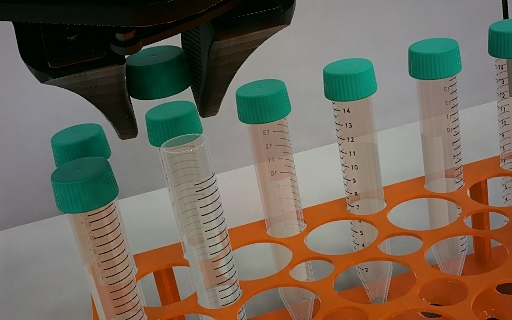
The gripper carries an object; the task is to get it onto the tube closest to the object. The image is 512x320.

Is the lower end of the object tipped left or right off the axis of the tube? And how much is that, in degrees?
Left, 1°
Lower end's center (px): (160, 87)
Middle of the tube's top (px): (184, 143)
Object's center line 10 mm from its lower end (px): (154, 58)
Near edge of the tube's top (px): (186, 152)
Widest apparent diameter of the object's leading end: 65 px
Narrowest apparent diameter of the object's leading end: 22 px
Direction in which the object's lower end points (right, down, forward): [0.15, 0.88, 0.45]
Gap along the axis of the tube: 21 mm
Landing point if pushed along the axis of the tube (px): (174, 145)
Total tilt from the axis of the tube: 3°
